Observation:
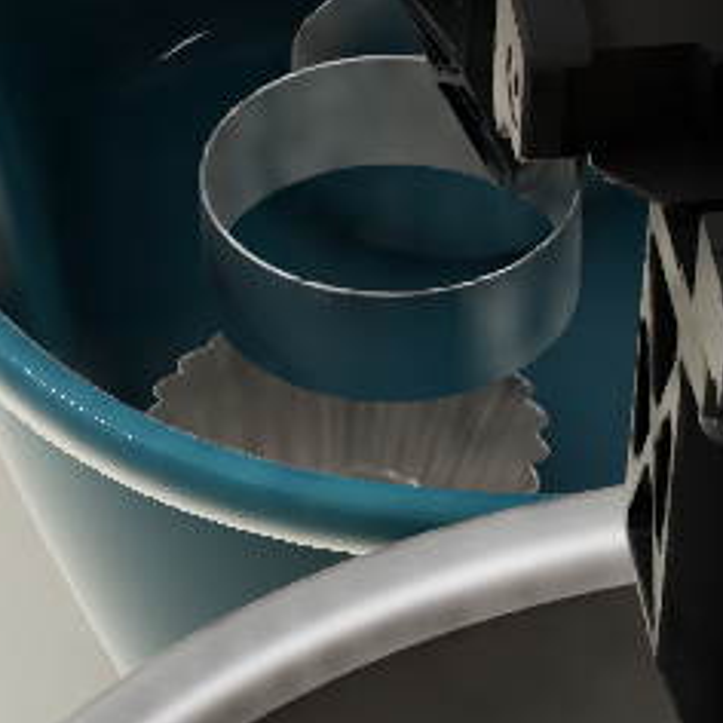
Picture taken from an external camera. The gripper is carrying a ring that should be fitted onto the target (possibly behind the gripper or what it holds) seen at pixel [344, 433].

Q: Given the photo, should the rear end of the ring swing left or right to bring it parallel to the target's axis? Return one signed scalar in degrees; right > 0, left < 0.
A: 1
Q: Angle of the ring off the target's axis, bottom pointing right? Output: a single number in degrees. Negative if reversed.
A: 1
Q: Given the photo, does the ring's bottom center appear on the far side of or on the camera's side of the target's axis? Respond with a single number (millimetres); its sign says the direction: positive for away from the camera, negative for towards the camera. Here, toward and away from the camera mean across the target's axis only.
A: -4.4
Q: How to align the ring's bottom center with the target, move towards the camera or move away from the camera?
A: away
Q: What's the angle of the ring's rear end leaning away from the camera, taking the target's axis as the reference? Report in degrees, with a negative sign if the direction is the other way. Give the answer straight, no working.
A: -1
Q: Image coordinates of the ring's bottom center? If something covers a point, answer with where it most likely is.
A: (391, 279)
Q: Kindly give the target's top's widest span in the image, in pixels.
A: 414
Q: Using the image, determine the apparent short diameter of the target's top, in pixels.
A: 270
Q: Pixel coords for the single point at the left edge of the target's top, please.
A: (135, 432)
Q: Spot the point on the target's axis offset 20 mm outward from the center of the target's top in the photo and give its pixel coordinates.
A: (344, 316)
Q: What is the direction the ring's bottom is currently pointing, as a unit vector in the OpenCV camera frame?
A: [0.01, 0.73, 0.69]
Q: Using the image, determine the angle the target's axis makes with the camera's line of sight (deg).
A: 49
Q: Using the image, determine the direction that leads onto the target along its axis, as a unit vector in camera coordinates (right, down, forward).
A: [-0.01, 0.73, 0.68]
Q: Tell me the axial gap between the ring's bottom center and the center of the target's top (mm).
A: 29.7
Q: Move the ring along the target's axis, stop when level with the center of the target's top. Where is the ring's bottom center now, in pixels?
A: (390, 456)
